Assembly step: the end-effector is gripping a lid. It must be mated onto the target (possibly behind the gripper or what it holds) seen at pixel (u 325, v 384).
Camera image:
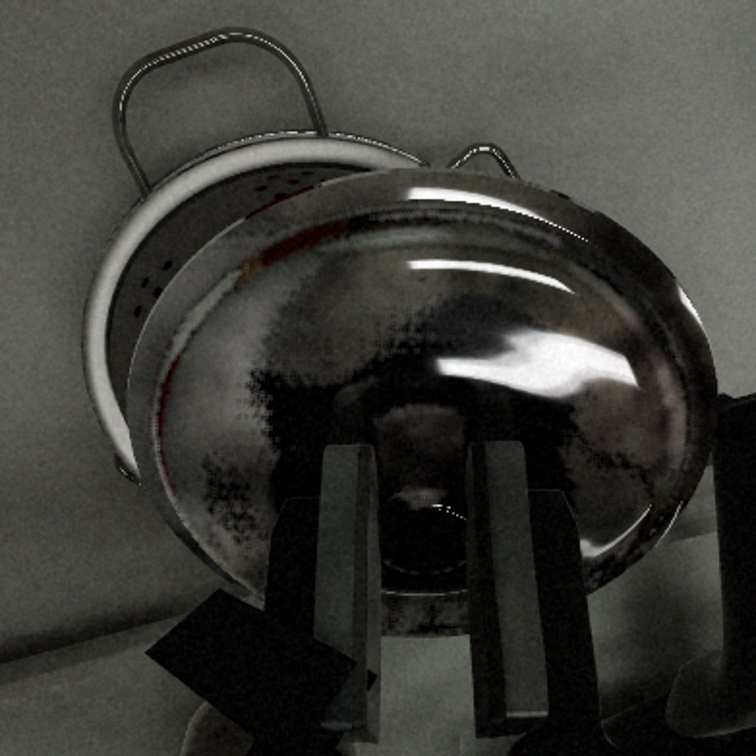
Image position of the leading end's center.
[423, 463]

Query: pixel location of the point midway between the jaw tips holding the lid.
[424, 471]

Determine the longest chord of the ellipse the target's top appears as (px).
465 px

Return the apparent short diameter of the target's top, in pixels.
412 px

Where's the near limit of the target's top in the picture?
[274, 136]

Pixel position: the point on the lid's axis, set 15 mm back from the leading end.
[424, 526]

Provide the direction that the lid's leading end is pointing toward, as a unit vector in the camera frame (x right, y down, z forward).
[-0.01, -0.65, 0.76]

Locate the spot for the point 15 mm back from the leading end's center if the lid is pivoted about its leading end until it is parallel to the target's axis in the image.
[438, 518]

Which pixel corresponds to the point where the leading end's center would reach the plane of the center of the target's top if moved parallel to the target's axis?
[395, 359]

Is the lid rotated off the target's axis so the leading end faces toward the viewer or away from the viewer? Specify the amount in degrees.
toward, 5°

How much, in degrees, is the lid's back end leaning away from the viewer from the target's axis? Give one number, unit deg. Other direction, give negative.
5

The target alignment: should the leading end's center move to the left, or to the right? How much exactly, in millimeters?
left, 16.2 mm

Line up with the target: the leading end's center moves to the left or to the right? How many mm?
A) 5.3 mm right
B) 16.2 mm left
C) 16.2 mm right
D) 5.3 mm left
B

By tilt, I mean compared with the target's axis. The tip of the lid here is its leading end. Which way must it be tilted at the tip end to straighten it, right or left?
left

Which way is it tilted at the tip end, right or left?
right

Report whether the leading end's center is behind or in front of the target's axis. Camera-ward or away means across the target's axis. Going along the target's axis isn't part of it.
in front

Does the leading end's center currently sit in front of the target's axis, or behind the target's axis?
in front

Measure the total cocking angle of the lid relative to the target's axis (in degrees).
10°
